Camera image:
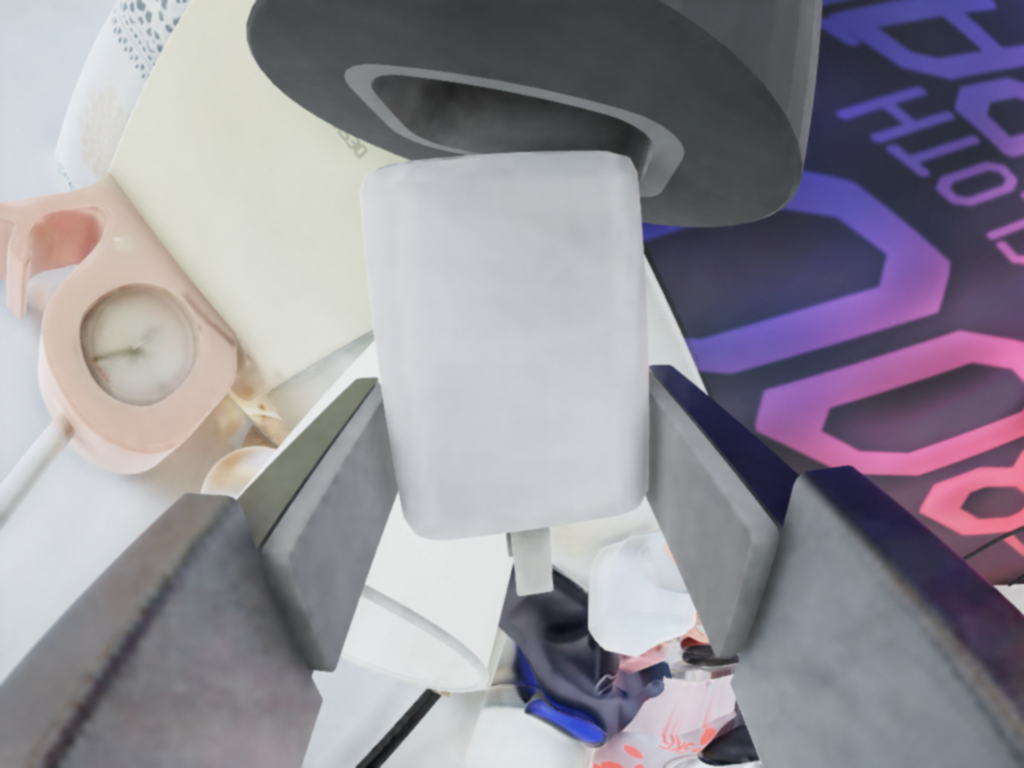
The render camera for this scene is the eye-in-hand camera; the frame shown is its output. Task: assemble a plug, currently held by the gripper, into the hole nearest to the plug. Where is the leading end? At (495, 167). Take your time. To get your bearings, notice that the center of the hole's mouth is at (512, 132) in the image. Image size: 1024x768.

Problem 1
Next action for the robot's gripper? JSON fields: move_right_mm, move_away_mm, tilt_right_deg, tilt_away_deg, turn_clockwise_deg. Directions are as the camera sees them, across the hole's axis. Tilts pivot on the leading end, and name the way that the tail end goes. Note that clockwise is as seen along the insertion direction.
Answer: {"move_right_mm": 0.9, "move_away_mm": 3.2, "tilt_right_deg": -22, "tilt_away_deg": -3, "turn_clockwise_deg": -15}

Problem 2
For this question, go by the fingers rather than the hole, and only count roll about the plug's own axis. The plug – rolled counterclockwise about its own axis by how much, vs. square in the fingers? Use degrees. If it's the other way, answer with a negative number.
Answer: -7

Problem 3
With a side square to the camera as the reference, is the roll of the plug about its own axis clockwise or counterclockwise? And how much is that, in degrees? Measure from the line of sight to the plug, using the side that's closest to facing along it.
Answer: 6° clockwise
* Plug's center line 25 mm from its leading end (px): (508, 327)
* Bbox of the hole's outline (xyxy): [354, 70, 663, 194]
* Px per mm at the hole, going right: 6.2
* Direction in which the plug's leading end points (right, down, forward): [-0.08, -0.97, -0.24]
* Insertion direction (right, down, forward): [0.29, -0.95, -0.14]
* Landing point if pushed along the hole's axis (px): (509, 124)
